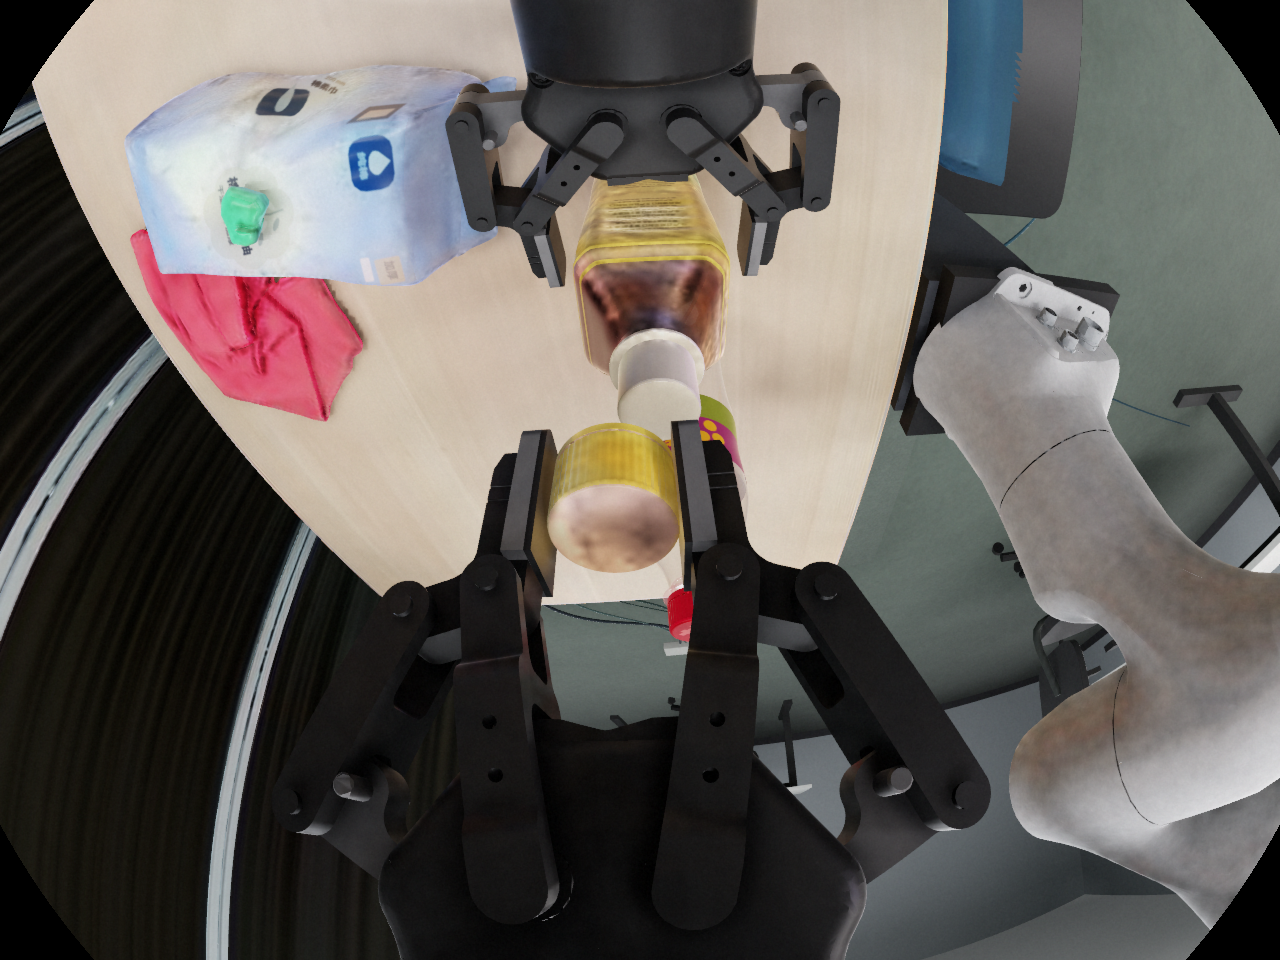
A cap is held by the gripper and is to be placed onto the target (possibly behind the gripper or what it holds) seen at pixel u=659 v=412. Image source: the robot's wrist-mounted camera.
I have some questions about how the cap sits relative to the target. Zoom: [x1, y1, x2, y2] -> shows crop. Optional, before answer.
[480, 330, 750, 600]
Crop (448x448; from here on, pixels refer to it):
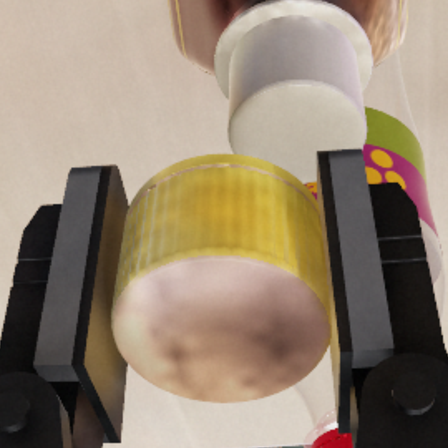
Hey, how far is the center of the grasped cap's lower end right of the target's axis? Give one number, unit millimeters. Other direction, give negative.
-12.7
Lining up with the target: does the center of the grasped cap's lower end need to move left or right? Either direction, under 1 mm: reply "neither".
right
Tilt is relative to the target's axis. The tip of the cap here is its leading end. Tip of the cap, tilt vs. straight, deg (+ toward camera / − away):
-9°
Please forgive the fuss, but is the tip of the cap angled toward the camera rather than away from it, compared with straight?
No
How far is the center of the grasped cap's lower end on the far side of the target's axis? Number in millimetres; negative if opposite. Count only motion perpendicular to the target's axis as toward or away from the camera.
-2.1
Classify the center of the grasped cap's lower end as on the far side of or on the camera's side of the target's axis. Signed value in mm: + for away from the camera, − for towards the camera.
-2.1
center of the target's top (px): (297, 137)
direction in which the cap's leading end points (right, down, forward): [-0.01, -0.66, 0.75]
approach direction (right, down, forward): [-0.01, -0.77, 0.64]
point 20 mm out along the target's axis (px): (302, 219)
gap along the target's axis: 25.2 mm
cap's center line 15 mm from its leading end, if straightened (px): (223, 312)
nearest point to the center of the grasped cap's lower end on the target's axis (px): (303, 242)
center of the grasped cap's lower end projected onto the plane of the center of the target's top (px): (227, 129)
